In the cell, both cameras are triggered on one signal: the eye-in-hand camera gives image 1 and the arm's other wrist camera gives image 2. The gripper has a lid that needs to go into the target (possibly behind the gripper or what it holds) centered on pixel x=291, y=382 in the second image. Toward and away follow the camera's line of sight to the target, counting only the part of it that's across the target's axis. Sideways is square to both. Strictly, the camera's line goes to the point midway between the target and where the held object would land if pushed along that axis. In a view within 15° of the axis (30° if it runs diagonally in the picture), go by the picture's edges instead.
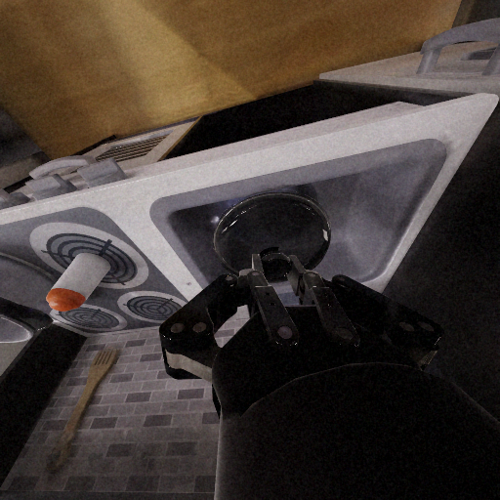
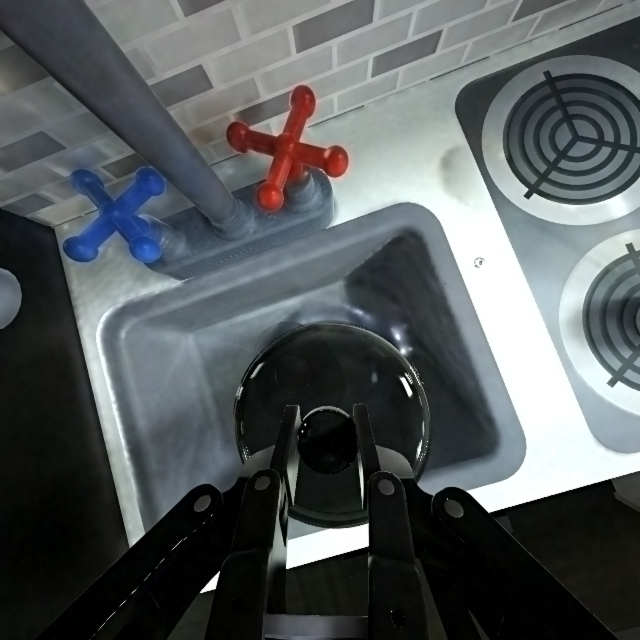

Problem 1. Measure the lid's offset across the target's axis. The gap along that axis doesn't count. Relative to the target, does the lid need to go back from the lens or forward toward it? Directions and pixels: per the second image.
Forward toward the lens, 5.6 mm.
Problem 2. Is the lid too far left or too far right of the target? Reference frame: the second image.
right
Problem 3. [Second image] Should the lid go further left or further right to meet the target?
left
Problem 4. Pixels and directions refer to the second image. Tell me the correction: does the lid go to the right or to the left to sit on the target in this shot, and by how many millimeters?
To the left, 32.1 millimeters
